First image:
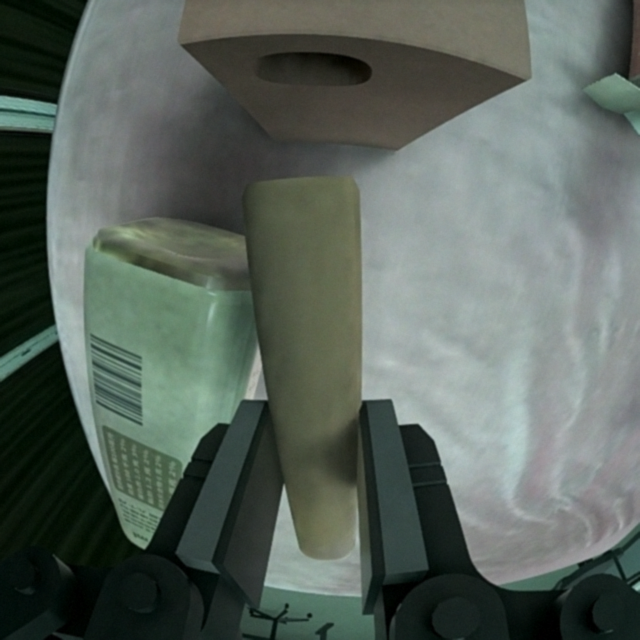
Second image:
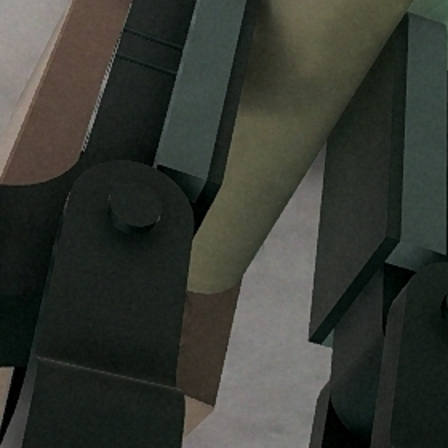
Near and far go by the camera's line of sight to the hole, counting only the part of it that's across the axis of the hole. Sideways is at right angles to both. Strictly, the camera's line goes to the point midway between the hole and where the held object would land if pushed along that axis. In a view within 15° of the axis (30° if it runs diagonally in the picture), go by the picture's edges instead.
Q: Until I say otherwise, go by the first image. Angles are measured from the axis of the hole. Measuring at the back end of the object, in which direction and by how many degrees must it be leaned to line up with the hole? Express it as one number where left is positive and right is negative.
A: +7°
